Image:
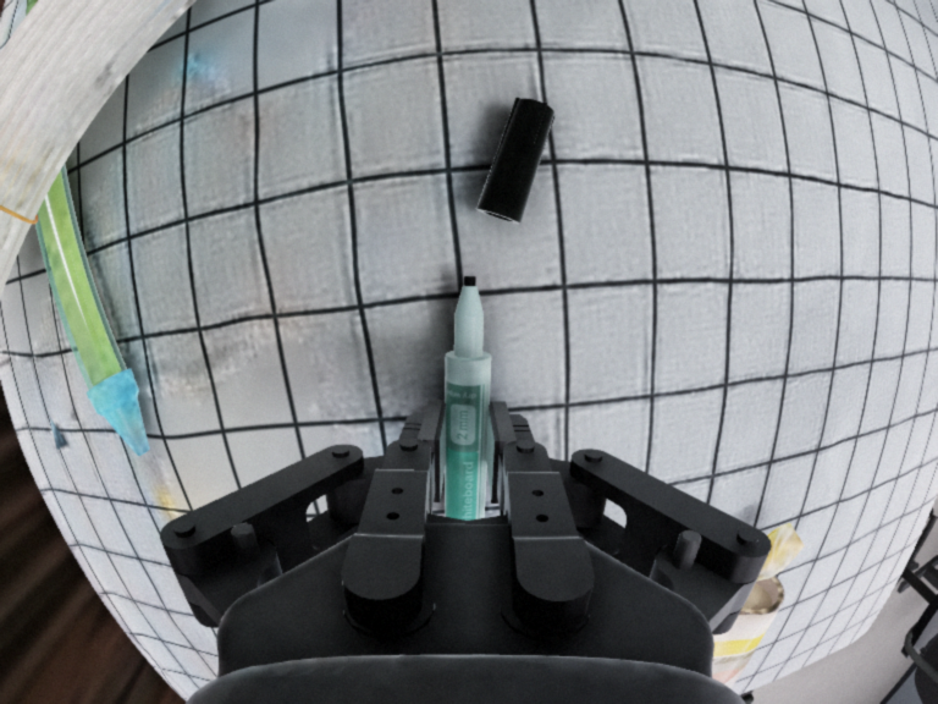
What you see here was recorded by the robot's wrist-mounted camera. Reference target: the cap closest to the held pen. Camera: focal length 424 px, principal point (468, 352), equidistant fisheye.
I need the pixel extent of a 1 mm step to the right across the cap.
3.0

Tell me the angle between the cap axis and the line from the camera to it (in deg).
85°

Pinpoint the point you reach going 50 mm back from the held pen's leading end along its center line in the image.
(467, 415)

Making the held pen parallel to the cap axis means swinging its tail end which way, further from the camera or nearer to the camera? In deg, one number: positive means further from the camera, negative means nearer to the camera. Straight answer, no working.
0

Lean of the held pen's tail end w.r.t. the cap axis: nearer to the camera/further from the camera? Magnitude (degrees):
0°

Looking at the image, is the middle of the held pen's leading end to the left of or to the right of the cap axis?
Left

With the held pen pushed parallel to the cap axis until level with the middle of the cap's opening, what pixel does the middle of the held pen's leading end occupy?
(490, 214)

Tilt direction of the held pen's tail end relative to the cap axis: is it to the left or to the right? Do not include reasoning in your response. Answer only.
Right

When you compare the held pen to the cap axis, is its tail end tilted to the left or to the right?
Right

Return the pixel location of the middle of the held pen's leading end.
(470, 276)

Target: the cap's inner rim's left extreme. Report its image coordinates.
(483, 211)

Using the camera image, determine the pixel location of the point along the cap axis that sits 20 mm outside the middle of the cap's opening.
(479, 272)

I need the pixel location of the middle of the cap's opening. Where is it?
(498, 216)

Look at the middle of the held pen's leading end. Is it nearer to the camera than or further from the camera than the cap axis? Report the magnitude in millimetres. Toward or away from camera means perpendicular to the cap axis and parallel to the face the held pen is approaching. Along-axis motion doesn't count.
Can't tell exactly from this view: probably between 9.0 mm nearer and 11.0 mm further. A closer look or another angle would help.

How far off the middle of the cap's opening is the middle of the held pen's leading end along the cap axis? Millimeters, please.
22.3 mm

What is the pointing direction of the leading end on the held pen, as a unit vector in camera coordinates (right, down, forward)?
[0.02, -0.97, -0.23]
